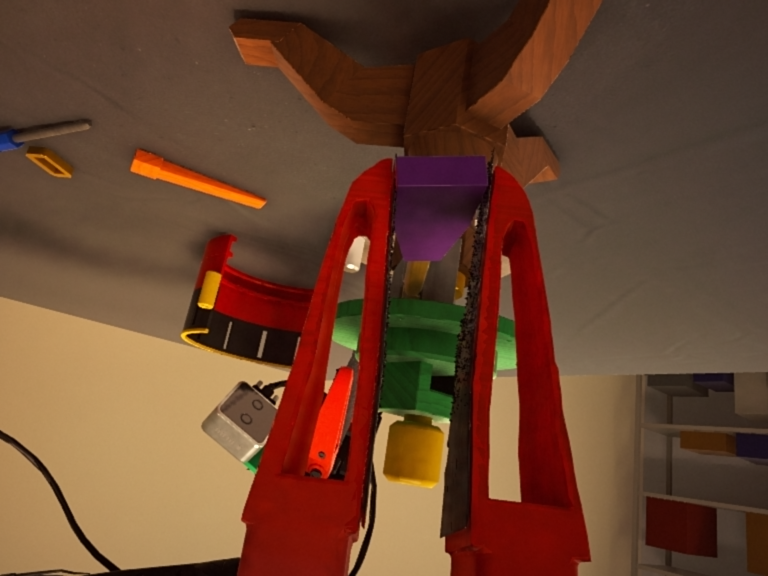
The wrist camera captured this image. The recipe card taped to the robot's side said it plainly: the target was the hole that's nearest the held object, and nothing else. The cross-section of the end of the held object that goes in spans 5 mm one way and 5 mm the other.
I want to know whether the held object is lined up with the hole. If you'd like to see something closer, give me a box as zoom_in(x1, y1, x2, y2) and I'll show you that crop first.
zoom_in(350, 230, 450, 330)
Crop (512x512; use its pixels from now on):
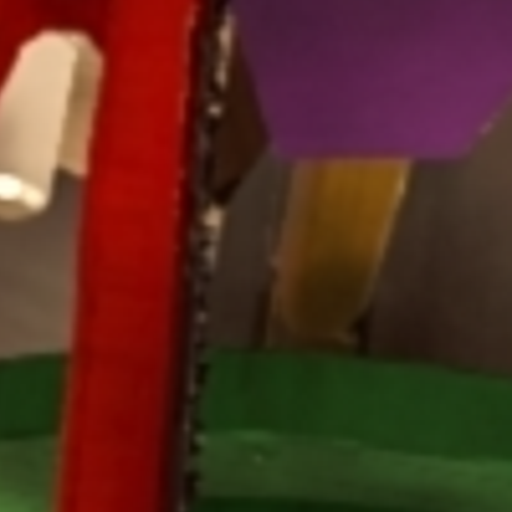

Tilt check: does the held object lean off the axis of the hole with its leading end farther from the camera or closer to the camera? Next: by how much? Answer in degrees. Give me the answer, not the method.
farther, 2 deg

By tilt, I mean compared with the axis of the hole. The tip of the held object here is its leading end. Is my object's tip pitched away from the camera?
Yes.

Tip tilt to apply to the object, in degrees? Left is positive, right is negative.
-5°

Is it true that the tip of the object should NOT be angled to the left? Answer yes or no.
yes

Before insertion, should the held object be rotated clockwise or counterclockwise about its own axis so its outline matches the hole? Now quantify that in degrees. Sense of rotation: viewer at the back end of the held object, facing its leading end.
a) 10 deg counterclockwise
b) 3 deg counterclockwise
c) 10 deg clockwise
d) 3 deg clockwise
c

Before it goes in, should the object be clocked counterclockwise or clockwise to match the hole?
clockwise

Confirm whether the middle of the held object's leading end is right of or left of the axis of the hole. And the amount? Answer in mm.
right, 0.2 mm

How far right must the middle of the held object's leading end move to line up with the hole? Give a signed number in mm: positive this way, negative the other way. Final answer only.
-0.2
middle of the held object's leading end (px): (316, 301)
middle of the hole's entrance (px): (313, 316)
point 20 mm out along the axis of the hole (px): (306, 201)
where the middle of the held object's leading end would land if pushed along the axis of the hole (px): (317, 319)
